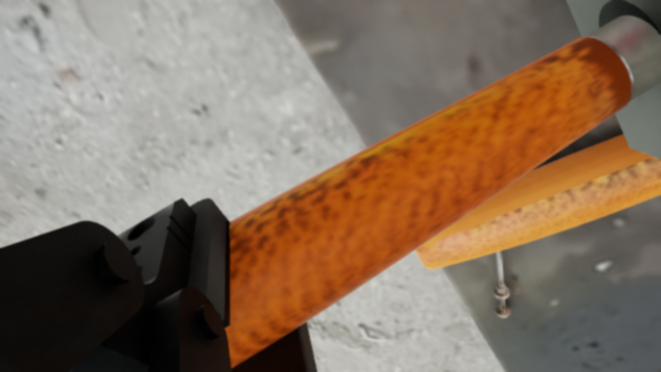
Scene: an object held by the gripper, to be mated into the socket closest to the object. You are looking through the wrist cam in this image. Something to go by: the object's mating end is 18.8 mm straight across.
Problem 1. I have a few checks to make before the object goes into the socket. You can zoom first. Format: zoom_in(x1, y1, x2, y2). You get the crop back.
zoom_in(331, 0, 661, 330)
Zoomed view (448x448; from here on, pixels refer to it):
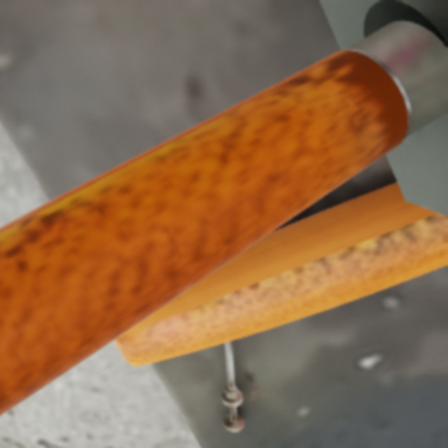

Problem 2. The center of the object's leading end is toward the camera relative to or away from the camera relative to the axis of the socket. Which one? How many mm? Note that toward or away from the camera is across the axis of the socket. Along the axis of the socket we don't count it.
Toward, 13.2 mm

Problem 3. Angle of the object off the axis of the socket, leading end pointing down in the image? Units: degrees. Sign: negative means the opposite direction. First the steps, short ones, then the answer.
Leading end at [424, 64]
50 mm back along its center line: [161, 220]
If it were straight, that would be at [158, 223]
The difference has a component of 1.4 px up in the image
At about 5.88 px/mm, that's 1.4 / 5.88 = 0.2 mm
Its tail end leans asin(0.2 / 50) = 0° that way
Answer: 0

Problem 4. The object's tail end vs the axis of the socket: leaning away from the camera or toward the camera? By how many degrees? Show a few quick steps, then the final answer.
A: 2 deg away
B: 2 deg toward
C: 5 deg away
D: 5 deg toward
If it were straight, the object would be seen about 62° from end-on
It's seen about 57° from end-on
Its tail end leans 62 - 57 = 5° toward the camera, so its leading end points away from the camera
Answer: D

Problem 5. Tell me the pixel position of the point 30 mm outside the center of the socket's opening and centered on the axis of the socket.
[262, 146]

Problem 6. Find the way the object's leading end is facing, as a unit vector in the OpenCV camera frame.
[0.86, -0.51, -0.04]

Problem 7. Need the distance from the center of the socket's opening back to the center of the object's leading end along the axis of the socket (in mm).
5.4 mm

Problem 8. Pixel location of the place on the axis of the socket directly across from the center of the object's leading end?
[381, 75]
